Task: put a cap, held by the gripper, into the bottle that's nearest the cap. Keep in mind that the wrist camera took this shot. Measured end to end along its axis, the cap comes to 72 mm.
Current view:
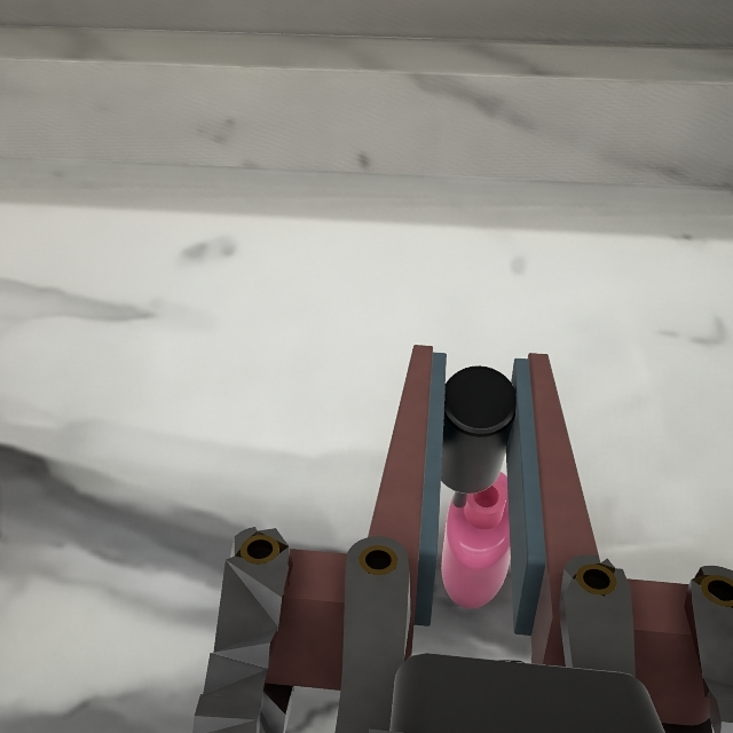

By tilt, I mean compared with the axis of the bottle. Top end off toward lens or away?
toward
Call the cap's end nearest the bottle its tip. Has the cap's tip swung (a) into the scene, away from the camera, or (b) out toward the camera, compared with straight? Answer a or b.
a
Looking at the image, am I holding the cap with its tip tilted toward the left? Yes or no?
Yes
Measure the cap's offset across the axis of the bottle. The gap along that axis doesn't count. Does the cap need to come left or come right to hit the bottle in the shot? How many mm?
Right, 7.1 mm
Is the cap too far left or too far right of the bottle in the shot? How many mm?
Left, 7.1 mm
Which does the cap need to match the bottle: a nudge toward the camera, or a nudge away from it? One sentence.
It needs a nudge away from the camera.
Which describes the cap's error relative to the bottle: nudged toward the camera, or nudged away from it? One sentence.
It's nudged toward the camera.
